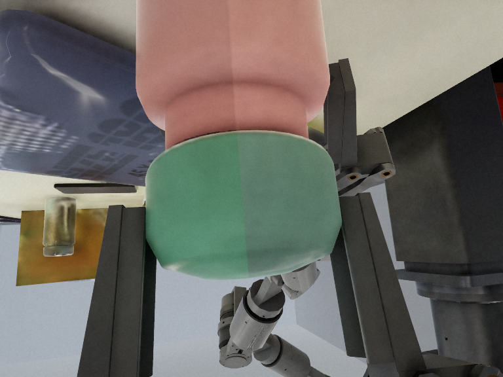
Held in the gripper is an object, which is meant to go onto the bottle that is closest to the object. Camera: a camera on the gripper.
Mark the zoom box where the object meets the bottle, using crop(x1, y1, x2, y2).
crop(150, 60, 410, 320)
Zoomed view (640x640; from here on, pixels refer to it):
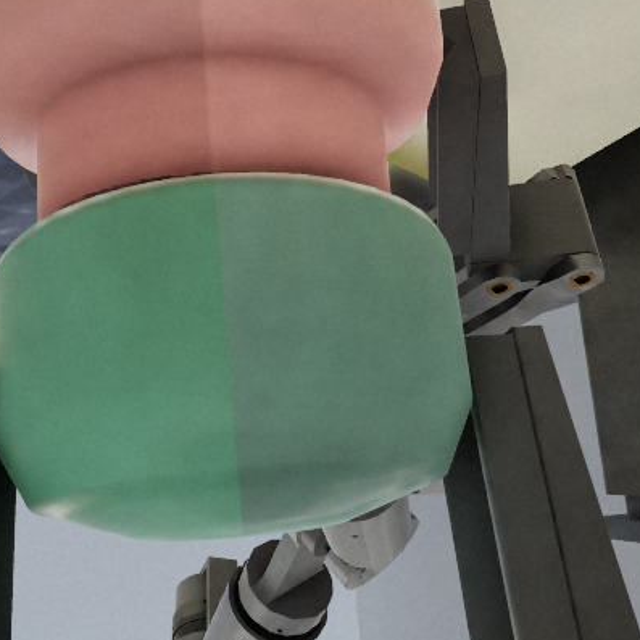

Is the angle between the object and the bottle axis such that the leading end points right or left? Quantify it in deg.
1° left

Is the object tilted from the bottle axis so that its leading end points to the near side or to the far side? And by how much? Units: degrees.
10° to the far side

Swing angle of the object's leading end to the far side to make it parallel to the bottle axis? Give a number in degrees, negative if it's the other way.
-10

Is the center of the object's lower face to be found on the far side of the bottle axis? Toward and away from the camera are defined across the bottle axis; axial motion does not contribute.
Yes

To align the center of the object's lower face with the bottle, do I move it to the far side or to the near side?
Near side
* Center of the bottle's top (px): (217, 232)
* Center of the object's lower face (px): (223, 282)
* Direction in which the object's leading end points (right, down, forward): [-0.08, -0.93, 0.35]
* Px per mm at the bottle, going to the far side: 1.8
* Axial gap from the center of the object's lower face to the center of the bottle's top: 8 mm
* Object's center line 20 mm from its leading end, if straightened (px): (230, 402)
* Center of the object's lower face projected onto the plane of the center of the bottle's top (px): (220, 237)
